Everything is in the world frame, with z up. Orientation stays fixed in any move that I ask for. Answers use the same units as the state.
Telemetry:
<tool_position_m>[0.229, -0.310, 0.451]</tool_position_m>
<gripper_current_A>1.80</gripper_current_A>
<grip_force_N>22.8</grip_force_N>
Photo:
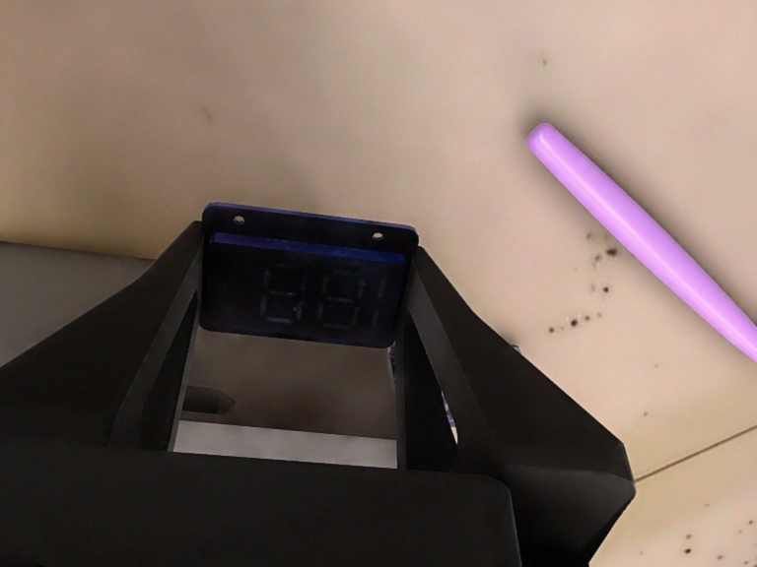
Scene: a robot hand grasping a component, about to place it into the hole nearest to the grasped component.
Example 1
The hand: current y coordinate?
-0.310 m
